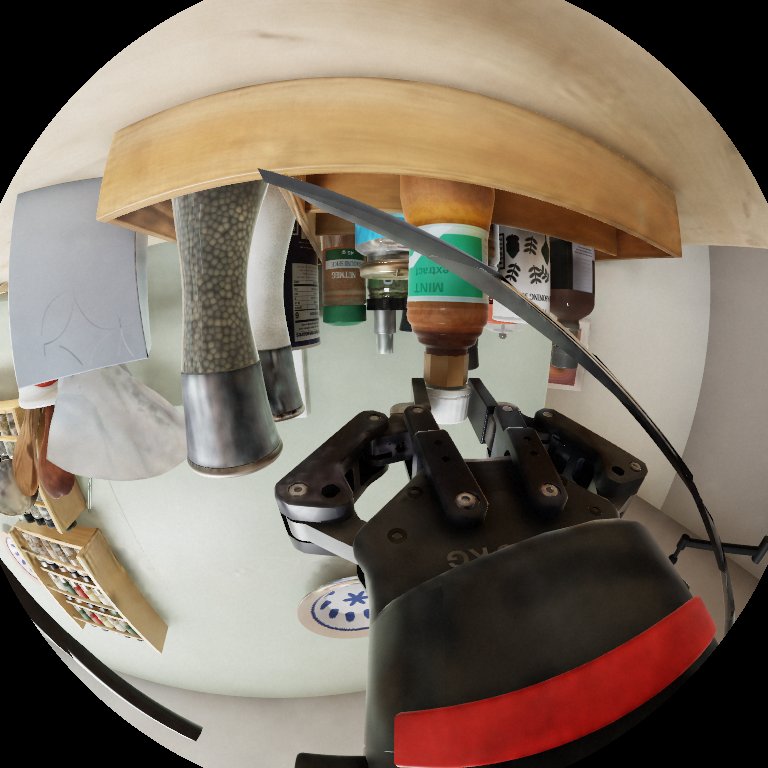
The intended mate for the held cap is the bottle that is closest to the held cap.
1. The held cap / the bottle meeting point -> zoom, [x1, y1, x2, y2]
[410, 350, 510, 450]
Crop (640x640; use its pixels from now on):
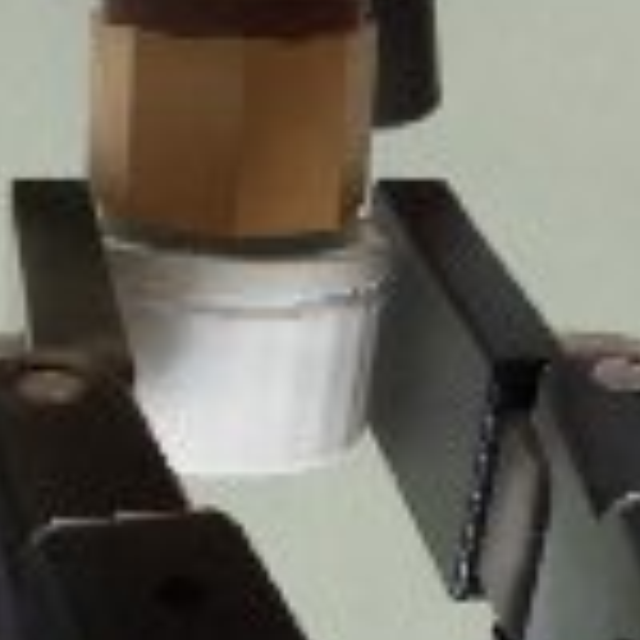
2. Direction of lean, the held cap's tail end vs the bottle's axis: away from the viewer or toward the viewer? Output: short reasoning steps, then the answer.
Leading end at (226, 224)
10 mm back along its center line: (220, 332)
If it were straight, that would be at (220, 330)
The difference has a component of 2.2 px toward the viewer
At about 3.46 px/mm, that's 2.2 / 3.46 = 0.6 mm
Its tail end leans asin(0.6 / 10) = 3° that way, so its leading end points away from the viewer
So: toward
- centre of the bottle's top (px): (226, 199)
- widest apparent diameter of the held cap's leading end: 334 px
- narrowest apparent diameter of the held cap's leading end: 66 px
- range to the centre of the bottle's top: 16.5 cm
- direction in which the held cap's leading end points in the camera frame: [0.01, -0.98, -0.20]
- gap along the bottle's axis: 3.1 mm
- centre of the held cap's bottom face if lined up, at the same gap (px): (225, 234)
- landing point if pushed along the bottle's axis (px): (227, 190)
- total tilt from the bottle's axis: 4 degrees
